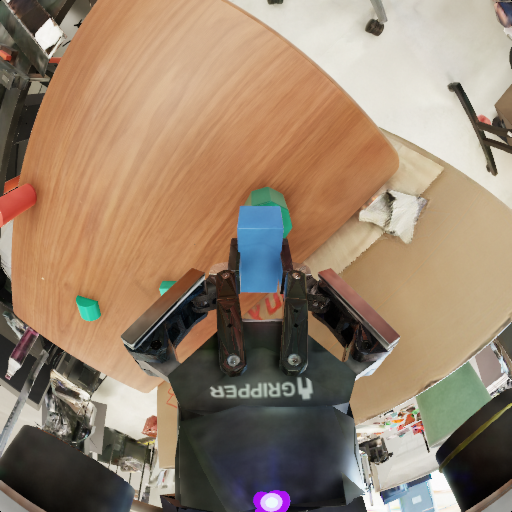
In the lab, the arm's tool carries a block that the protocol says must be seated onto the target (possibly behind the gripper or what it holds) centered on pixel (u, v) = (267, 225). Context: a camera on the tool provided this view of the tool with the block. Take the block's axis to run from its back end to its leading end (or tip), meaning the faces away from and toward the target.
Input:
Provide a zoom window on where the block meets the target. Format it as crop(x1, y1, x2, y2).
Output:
crop(200, 180, 320, 300)
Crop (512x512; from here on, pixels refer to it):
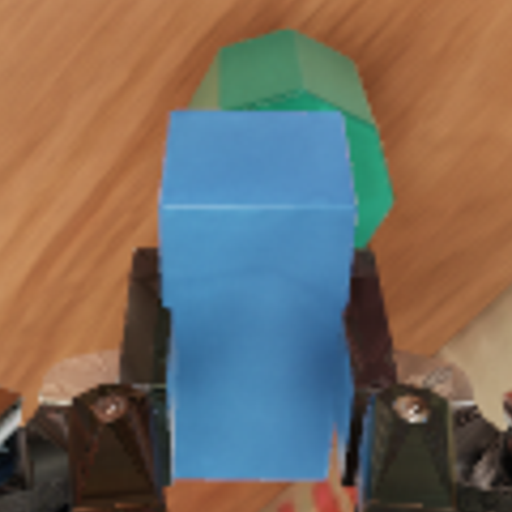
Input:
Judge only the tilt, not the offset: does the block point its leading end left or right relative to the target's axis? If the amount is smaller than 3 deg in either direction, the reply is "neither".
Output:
neither
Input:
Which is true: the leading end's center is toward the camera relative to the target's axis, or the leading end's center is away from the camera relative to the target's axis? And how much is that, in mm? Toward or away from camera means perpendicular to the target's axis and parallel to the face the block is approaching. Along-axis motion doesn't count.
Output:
away, 8 mm
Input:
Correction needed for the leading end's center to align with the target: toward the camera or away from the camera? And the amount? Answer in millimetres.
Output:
toward, 8 mm
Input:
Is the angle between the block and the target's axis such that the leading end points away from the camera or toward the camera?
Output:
toward
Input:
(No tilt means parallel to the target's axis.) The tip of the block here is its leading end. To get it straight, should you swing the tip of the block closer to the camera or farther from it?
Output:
farther
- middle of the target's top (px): [289, 192]
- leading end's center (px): [252, 252]
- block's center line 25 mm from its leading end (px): [254, 342]
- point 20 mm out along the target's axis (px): [296, 243]
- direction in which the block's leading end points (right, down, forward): [0.00, -0.65, 0.76]
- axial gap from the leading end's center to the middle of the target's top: 6 mm
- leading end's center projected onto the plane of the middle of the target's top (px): [251, 235]
